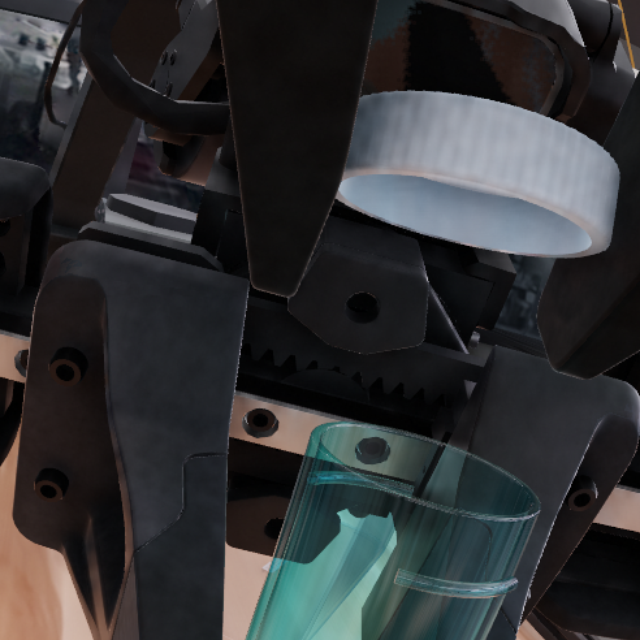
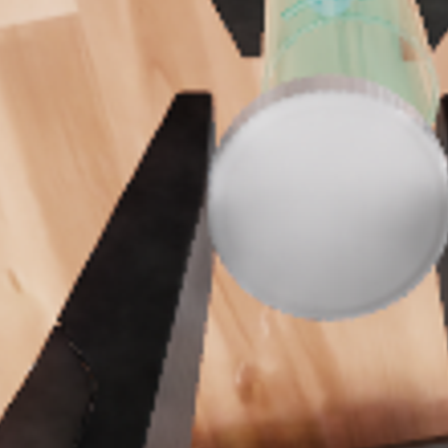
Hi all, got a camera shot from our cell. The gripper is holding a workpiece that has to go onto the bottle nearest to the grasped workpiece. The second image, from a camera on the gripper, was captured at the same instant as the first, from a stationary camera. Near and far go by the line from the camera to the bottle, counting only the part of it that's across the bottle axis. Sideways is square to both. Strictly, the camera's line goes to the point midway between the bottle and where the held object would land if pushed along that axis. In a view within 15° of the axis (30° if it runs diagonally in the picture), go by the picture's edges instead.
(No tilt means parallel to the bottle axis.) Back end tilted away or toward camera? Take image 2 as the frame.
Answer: toward
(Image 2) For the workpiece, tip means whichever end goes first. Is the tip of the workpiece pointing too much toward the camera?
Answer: No
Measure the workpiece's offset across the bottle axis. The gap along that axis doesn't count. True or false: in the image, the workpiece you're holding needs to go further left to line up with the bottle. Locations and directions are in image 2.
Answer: False
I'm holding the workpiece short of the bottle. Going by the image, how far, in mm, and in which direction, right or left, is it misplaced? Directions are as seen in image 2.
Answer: 3.7 mm, left
